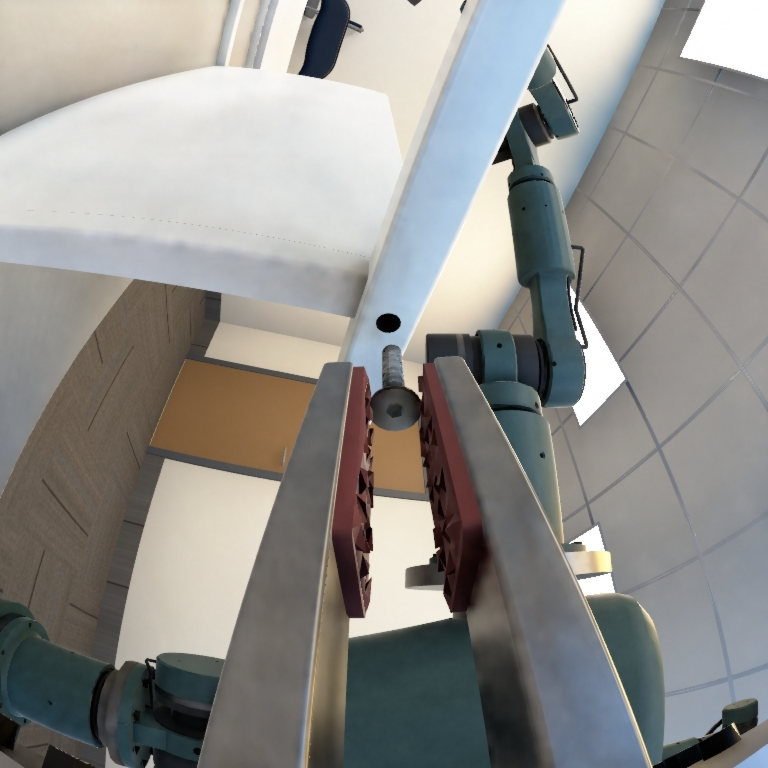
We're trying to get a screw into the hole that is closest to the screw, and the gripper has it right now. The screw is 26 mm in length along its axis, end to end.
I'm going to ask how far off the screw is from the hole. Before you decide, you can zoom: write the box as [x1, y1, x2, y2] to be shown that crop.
[280, 260, 500, 480]
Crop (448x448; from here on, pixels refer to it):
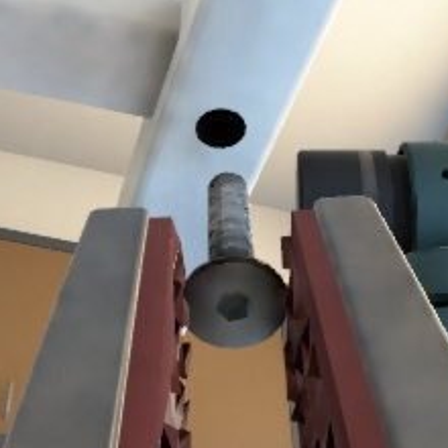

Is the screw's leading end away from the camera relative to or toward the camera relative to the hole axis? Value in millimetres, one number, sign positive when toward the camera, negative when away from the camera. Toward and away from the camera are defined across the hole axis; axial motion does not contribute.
-3.3

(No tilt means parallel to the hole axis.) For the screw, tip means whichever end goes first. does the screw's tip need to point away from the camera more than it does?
no

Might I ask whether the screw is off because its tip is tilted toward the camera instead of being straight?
No

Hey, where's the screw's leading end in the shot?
[227, 188]

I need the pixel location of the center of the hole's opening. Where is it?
[220, 128]

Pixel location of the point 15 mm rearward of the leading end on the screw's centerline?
[231, 249]

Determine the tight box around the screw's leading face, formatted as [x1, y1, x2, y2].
[208, 170, 247, 205]

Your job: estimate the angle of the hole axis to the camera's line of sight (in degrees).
39 degrees

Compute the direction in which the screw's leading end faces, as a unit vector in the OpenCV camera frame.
[-0.01, -0.50, 0.87]

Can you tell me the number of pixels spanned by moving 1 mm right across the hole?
8.0

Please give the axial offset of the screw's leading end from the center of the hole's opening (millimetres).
7.4 mm

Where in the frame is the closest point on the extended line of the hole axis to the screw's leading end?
[222, 167]

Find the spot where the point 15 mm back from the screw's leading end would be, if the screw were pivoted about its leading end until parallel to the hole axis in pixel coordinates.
[231, 282]

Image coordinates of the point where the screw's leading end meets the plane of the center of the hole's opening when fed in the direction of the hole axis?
[226, 148]
